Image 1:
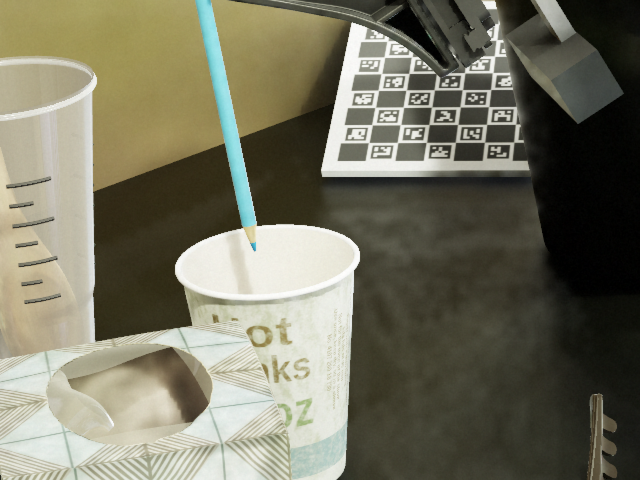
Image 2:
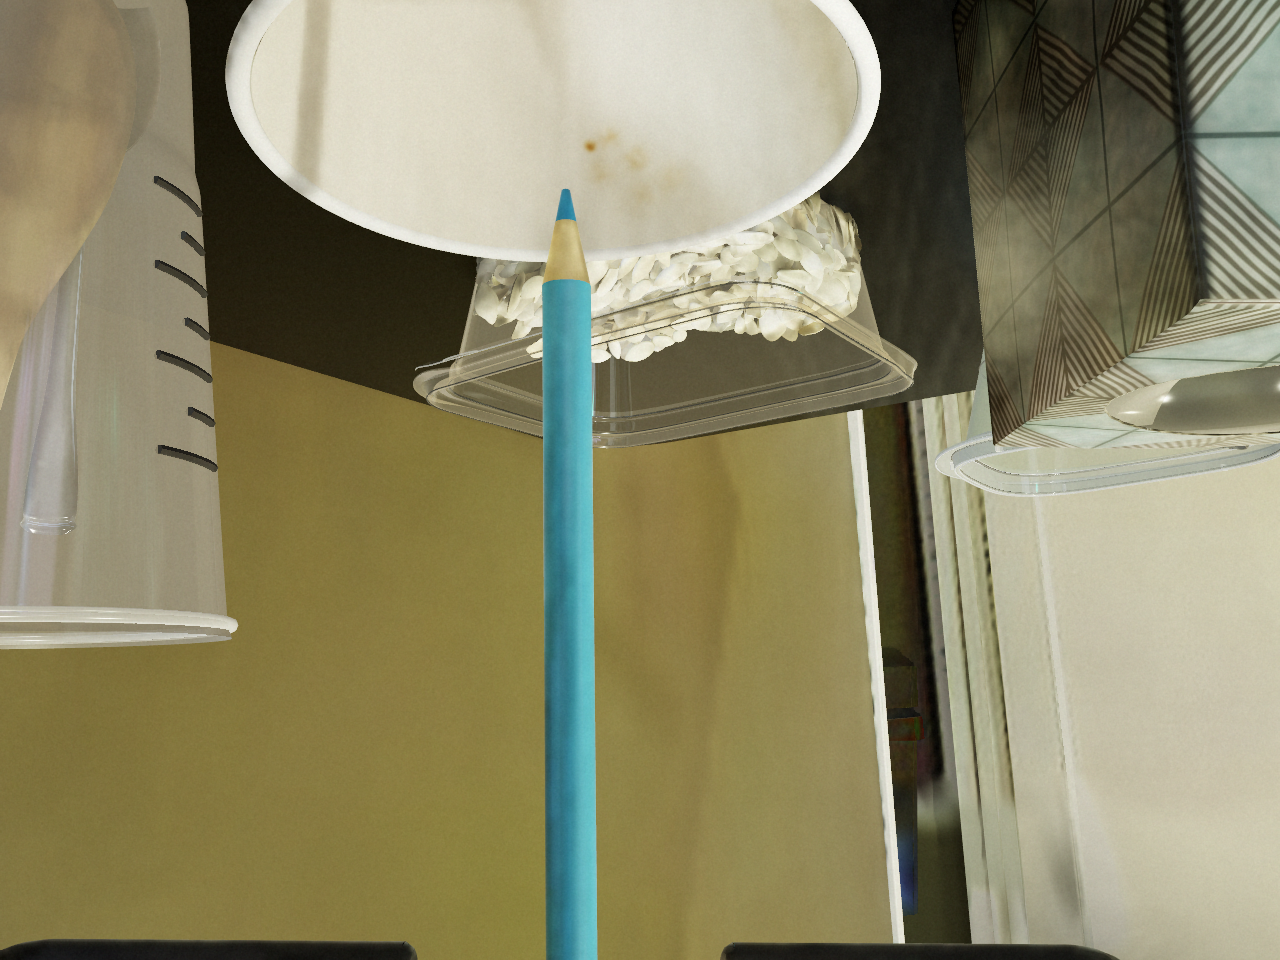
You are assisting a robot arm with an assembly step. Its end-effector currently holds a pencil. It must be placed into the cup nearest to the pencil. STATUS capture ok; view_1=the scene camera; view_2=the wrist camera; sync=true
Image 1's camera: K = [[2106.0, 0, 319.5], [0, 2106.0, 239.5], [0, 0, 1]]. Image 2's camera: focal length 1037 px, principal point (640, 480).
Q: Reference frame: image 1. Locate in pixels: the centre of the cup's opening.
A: (267, 258)

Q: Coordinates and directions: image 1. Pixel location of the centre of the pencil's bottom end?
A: (255, 251)

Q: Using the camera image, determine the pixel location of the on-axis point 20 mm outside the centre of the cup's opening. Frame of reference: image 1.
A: (263, 220)

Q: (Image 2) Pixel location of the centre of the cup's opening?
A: (560, 139)

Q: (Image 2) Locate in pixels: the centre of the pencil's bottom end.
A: (565, 188)

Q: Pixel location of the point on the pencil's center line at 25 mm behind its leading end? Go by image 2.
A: (567, 356)

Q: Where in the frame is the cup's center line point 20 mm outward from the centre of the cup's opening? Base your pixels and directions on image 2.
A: (563, 272)

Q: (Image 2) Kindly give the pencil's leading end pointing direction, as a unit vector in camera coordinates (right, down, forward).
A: [-0.01, -1.00, 0.09]

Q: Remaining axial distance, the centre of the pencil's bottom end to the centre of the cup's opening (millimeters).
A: 4.7 mm

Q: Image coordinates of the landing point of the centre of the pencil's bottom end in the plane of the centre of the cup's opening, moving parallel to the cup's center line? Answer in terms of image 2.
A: (565, 158)

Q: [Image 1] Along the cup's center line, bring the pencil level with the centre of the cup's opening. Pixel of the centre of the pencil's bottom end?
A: (255, 260)

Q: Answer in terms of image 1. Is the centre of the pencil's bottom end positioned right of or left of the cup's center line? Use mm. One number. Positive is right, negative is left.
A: -5.6

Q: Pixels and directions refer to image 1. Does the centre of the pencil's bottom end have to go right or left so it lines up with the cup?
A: right

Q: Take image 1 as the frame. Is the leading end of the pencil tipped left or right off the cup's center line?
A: right

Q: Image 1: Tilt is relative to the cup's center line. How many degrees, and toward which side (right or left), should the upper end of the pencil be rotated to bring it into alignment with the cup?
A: 6° to the right

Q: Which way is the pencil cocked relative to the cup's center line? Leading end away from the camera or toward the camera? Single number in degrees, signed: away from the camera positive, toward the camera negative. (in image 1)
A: 0

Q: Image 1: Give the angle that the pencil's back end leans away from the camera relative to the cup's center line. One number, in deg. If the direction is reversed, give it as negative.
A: 0

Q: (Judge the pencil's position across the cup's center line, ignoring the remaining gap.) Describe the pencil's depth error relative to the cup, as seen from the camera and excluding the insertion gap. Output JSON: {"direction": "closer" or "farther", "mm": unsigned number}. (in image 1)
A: {"direction": "closer", "mm": 1.0}

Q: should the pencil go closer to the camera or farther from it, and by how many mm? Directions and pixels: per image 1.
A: farther from the camera, 1.0 mm

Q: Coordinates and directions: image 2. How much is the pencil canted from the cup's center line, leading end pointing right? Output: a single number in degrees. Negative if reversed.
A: 1
